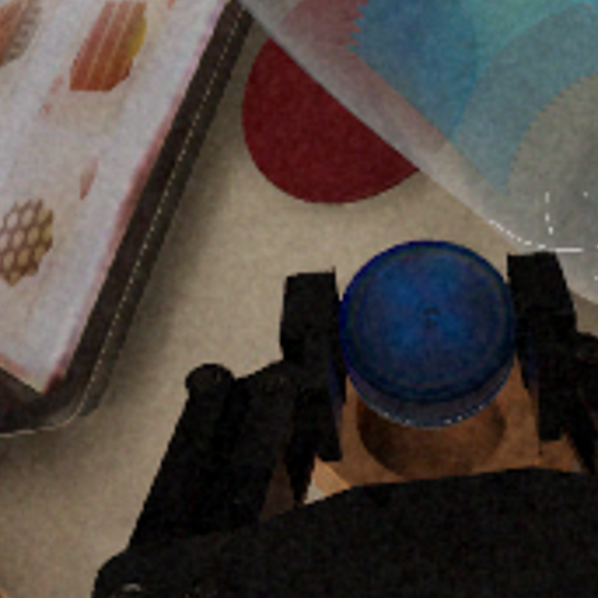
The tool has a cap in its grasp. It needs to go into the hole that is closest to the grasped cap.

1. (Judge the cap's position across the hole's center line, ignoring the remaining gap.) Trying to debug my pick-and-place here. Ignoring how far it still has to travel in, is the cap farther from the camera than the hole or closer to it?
Closer

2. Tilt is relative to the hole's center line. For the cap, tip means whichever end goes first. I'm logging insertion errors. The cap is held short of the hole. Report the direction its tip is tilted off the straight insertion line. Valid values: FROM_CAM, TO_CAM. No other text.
FROM_CAM

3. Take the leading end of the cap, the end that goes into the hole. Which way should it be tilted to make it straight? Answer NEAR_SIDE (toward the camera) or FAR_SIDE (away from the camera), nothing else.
NEAR_SIDE
